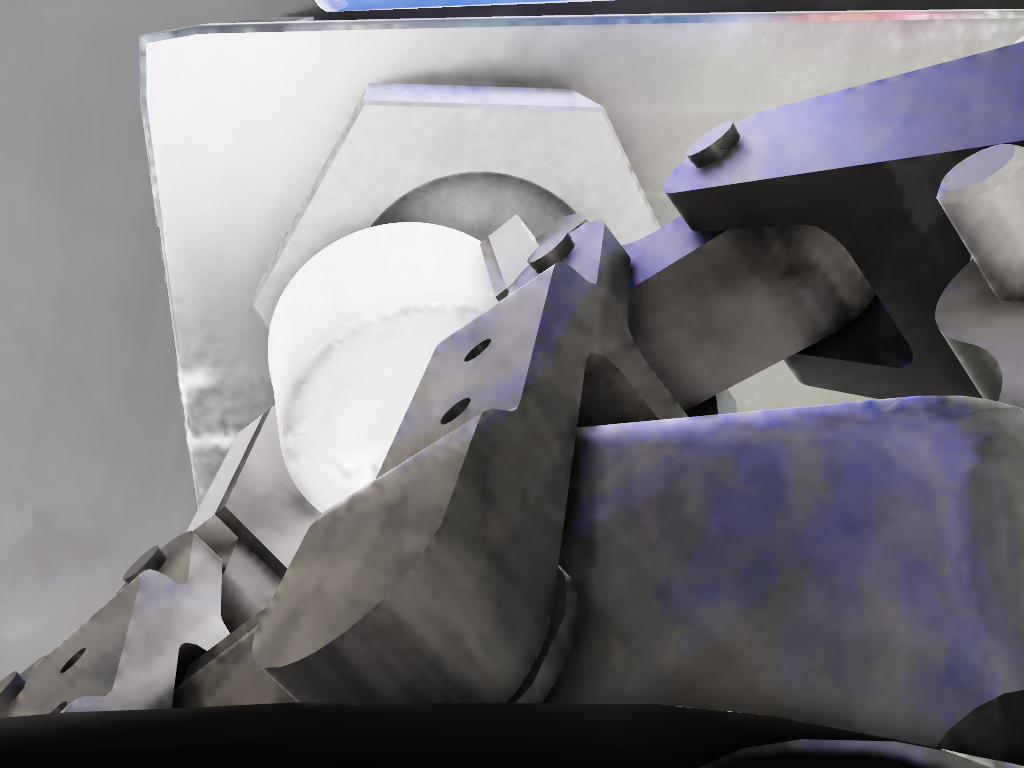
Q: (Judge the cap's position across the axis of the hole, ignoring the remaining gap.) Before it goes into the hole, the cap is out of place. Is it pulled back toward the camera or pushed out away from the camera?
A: Pushed out
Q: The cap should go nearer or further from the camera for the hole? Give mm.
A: Nearer, 3.5 mm.
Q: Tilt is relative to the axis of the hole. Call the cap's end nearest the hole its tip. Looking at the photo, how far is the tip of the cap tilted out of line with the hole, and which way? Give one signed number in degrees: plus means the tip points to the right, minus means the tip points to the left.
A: -7°
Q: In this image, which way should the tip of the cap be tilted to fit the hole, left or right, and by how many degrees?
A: Right, 7 degrees
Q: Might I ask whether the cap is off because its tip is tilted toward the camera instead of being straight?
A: Yes
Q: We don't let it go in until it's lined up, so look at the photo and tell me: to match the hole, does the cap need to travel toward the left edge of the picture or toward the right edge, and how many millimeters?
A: Toward the right edge, 12.3 mm
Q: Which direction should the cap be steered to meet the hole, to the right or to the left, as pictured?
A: It should be steered to the right.
